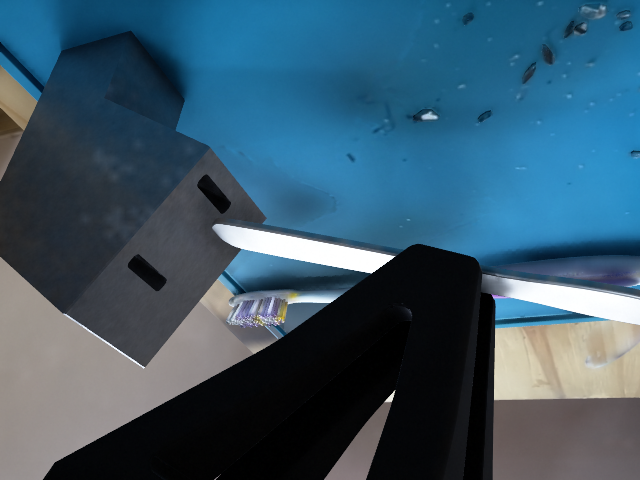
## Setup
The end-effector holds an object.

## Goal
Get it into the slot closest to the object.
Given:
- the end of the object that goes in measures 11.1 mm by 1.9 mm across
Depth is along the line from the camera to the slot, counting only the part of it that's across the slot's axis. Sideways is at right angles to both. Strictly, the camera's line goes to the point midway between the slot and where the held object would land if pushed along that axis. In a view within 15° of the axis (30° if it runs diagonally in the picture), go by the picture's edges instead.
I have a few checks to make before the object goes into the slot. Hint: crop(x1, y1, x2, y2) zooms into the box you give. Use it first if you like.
crop(130, 130, 360, 360)
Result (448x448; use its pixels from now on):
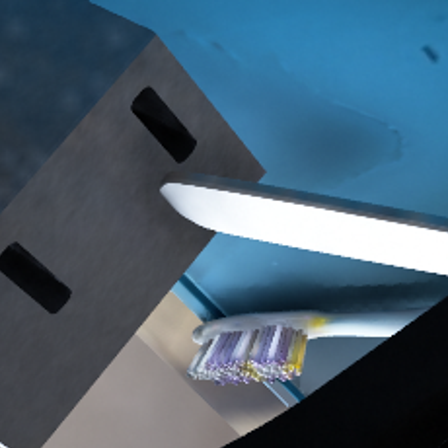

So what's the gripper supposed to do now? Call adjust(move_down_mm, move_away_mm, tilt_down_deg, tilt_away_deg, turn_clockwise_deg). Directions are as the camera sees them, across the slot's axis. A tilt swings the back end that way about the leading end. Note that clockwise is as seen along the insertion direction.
adjust(-7.6, -3.1, 14, 0, -4)

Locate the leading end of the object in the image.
(168, 195)

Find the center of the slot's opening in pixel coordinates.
(164, 125)

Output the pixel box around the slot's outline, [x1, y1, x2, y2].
[130, 87, 196, 162]

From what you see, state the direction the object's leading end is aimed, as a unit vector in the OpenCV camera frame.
[-0.79, -0.14, 0.59]

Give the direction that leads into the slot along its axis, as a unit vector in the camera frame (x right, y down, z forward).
[-0.70, -0.36, 0.62]

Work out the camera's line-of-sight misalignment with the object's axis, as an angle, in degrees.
45°

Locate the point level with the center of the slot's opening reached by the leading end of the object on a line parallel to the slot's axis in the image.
(151, 186)

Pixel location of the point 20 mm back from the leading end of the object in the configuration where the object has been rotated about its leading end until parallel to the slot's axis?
(270, 255)
